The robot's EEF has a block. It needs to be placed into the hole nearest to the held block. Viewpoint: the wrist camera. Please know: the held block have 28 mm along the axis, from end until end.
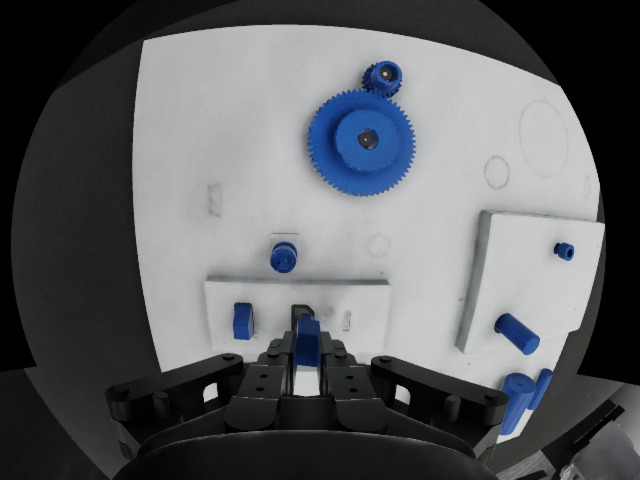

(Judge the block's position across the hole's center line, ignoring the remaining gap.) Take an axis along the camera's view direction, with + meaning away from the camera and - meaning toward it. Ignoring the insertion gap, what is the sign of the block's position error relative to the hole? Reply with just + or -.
+
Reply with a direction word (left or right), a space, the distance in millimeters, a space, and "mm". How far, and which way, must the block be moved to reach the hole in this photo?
left 2.6 mm
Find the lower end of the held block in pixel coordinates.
(307, 326)
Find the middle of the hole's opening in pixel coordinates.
(302, 321)
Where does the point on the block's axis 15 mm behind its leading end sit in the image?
(306, 338)
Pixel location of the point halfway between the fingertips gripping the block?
(306, 351)
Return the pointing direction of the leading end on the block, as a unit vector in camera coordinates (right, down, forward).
[-0.04, -0.21, 0.98]
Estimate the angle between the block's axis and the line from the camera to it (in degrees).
29
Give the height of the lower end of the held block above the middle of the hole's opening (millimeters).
2.6
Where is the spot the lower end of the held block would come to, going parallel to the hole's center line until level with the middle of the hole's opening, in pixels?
(306, 324)
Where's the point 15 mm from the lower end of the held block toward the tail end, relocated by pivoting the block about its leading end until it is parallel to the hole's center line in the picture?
(307, 338)
